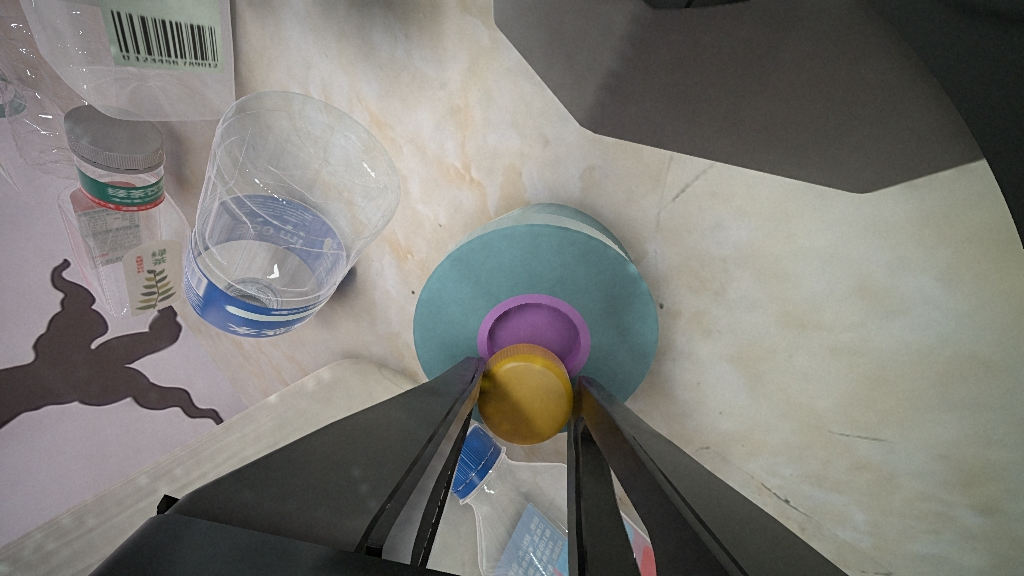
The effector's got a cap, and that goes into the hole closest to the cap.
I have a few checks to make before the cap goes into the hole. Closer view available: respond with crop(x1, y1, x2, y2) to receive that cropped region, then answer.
crop(420, 230, 640, 450)
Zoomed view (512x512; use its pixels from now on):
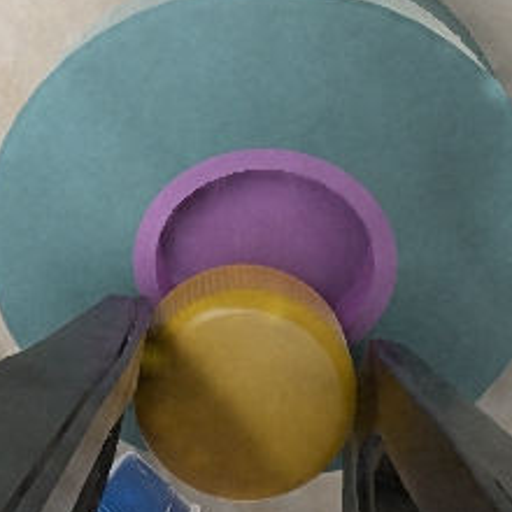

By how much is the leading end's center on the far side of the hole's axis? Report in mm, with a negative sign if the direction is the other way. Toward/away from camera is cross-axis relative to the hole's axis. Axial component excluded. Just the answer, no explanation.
12.9

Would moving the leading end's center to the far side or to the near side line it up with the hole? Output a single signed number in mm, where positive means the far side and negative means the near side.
-12.9

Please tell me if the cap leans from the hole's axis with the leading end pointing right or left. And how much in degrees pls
Left, 3°

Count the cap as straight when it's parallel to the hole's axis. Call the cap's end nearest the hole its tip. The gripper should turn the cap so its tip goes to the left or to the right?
So the tip goes to the right.

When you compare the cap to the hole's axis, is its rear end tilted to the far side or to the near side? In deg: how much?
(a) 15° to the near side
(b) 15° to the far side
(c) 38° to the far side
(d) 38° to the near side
a

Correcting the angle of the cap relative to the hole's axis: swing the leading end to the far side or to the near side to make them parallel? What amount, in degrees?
Near side, 15°

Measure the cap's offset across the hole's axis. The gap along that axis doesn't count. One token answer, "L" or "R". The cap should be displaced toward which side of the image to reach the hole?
R

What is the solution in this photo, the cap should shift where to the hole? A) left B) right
B

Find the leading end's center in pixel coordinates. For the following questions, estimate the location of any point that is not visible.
(242, 365)

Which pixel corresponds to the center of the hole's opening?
(264, 268)

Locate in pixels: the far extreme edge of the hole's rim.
(262, 357)

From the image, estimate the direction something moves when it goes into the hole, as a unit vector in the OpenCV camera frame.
[0.05, -0.40, 0.92]

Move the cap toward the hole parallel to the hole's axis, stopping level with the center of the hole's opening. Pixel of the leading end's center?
(243, 342)

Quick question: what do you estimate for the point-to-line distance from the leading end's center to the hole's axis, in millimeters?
13.2 mm
